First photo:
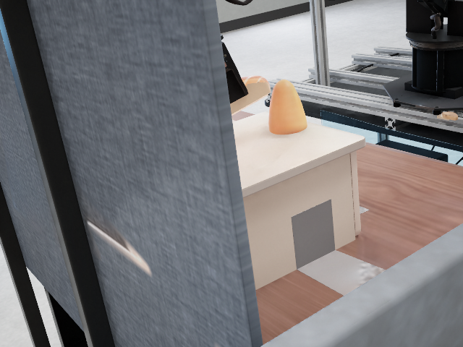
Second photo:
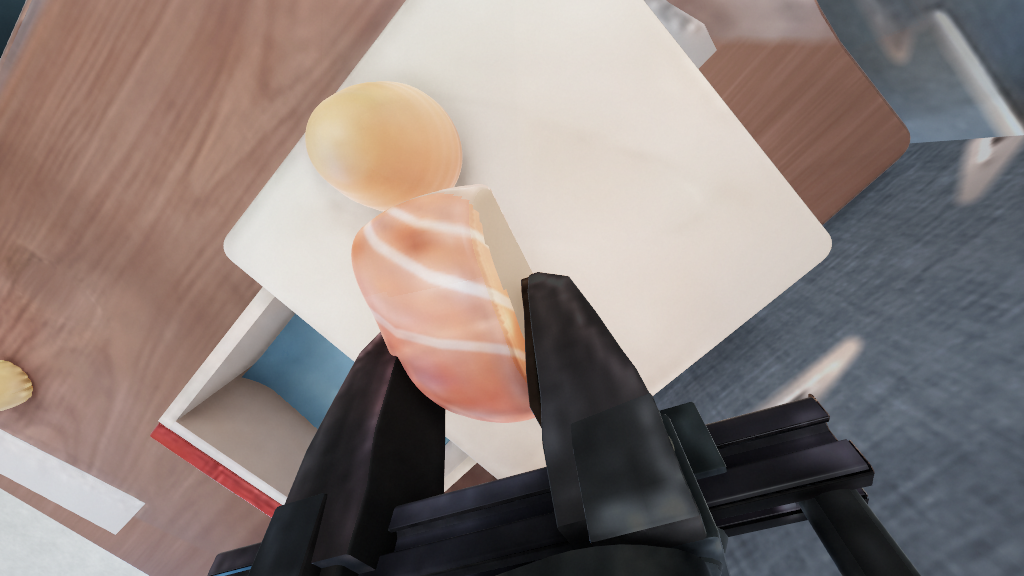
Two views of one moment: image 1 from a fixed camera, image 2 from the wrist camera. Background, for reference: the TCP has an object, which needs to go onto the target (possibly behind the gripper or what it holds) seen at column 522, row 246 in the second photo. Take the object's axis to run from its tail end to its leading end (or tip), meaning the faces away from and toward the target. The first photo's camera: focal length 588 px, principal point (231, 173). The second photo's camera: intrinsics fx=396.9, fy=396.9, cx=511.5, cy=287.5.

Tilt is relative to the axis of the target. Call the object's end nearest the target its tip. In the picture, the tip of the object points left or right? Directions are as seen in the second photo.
right

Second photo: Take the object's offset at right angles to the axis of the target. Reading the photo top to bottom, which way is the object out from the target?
Toward the bottom

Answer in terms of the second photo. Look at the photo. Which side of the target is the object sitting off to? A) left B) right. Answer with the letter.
A

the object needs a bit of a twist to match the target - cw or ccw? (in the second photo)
ccw

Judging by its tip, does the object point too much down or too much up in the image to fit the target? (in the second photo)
up

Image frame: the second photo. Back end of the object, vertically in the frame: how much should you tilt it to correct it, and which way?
24.1°, up

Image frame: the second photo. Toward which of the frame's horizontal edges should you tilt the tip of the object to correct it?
Toward the bottom edge
